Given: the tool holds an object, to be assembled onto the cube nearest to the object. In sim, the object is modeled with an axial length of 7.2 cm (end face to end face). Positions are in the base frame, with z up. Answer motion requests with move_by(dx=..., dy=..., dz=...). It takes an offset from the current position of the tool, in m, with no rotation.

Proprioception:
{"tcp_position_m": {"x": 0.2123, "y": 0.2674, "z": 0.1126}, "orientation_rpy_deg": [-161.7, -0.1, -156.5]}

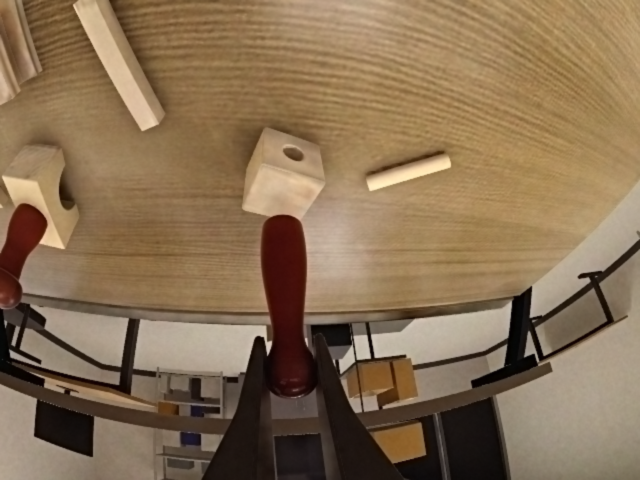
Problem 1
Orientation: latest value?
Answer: [-161.7, -0.1, -156.5]
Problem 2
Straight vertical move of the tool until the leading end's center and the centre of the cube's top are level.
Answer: move_by(dx=0.0000, dy=0.0000, dz=-0.0105)
